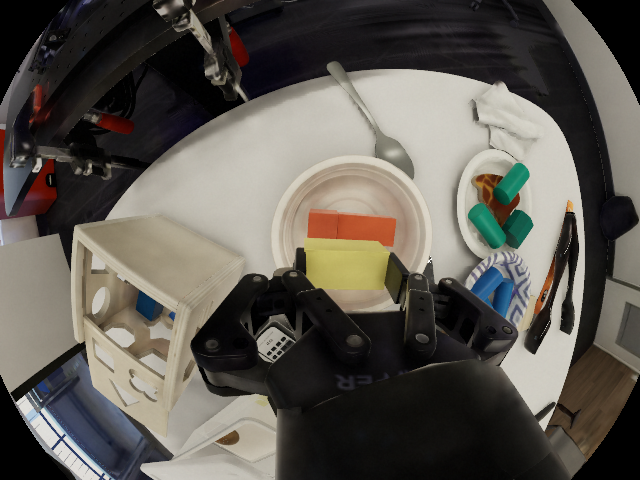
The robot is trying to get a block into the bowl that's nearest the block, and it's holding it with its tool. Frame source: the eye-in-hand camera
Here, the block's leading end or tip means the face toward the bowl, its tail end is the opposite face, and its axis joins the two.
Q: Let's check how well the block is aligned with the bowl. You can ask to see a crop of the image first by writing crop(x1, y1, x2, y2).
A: crop(190, 60, 530, 400)
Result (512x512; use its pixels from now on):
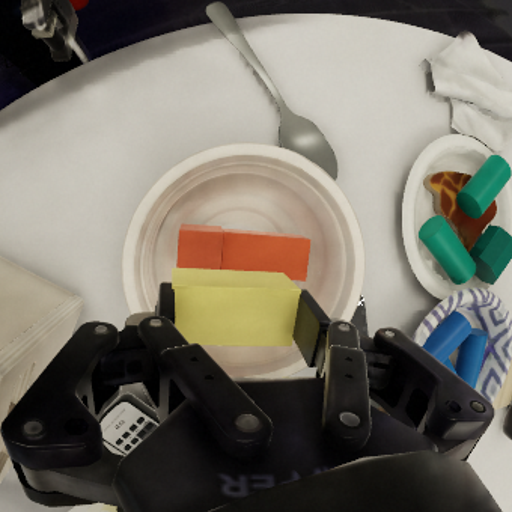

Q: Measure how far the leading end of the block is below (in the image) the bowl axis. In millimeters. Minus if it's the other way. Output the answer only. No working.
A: 9

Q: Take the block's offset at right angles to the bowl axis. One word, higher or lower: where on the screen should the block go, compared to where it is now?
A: higher

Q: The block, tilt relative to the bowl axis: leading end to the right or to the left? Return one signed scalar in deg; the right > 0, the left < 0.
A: -3

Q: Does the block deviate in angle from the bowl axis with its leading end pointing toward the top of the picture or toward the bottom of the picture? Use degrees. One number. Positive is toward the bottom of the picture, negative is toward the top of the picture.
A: -7
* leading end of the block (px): (226, 296)
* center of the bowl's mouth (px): (249, 271)
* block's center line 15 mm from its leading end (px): (231, 306)
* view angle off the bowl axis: 13°

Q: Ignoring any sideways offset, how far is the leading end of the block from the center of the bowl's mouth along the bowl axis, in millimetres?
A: Can't tell exactly from nearly end-on: roughly 17 to 40 mm. A side view would help.
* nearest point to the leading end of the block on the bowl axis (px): (257, 279)
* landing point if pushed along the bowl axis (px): (222, 285)
